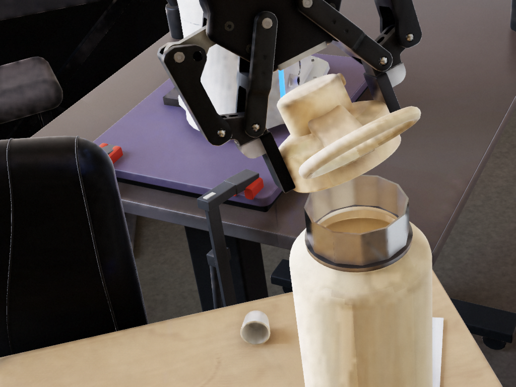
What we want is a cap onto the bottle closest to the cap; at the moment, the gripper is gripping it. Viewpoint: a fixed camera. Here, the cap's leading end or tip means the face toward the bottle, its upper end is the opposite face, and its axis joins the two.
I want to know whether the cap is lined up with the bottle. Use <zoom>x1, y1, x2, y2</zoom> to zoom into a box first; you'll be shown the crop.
<zoom>170, 0, 420, 250</zoom>
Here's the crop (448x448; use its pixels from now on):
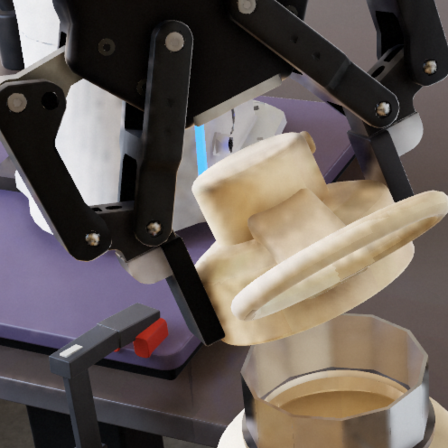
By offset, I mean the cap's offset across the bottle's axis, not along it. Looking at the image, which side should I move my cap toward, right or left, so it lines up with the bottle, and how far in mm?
Right, 4.1 mm
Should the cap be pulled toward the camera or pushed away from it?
pushed
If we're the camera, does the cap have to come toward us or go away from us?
away from us
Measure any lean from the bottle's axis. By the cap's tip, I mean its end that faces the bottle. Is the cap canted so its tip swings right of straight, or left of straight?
Right
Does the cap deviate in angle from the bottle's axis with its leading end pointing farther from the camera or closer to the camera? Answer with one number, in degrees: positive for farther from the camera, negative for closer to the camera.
-15
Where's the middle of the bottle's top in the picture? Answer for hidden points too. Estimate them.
(333, 364)
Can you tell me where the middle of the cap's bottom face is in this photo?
(316, 292)
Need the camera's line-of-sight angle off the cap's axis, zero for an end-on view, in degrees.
74°
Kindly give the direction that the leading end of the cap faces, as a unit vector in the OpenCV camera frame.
[0.44, 0.86, 0.26]
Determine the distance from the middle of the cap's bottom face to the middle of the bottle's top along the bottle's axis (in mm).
30.3 mm
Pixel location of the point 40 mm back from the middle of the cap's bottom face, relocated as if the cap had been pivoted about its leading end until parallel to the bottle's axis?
(308, 185)
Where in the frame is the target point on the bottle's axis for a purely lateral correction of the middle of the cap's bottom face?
(328, 289)
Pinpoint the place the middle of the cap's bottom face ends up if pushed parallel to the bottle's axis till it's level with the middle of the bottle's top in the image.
(321, 367)
